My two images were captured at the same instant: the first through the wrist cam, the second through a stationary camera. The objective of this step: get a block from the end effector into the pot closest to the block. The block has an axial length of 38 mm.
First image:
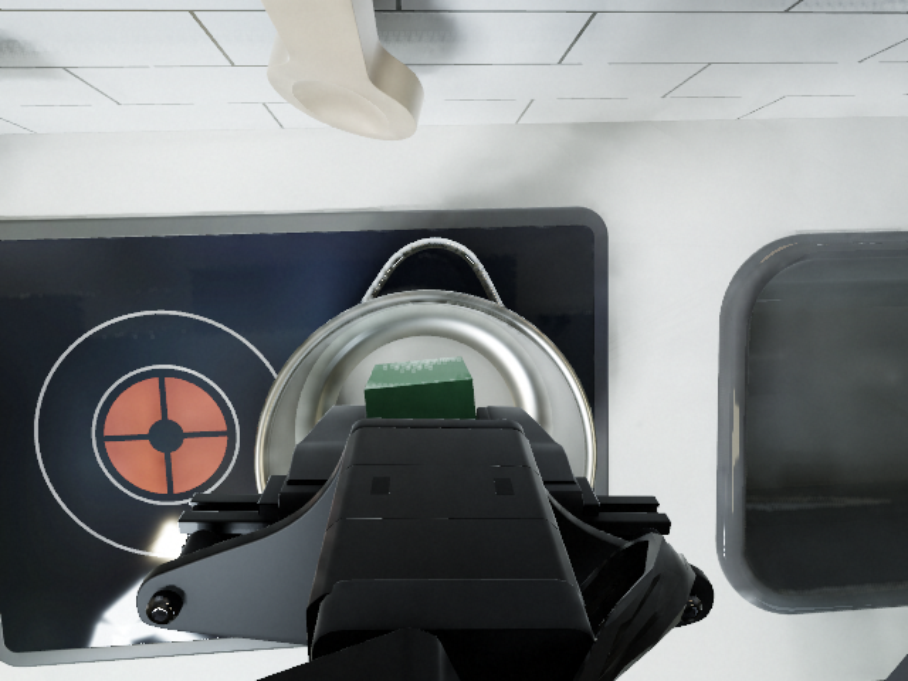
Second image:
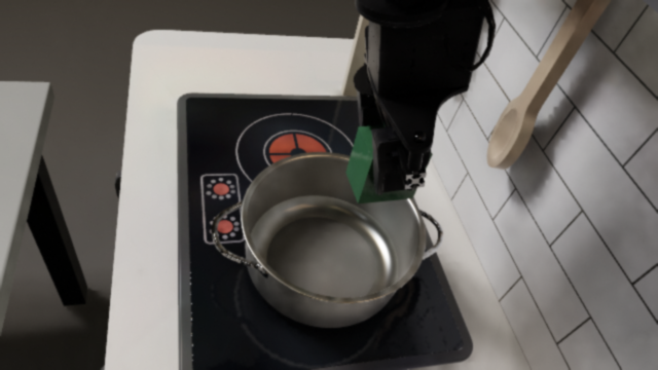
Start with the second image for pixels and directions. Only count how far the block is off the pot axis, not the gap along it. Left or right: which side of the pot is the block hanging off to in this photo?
right
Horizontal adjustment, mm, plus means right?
-18.8 mm
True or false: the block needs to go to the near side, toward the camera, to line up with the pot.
True
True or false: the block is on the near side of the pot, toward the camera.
False
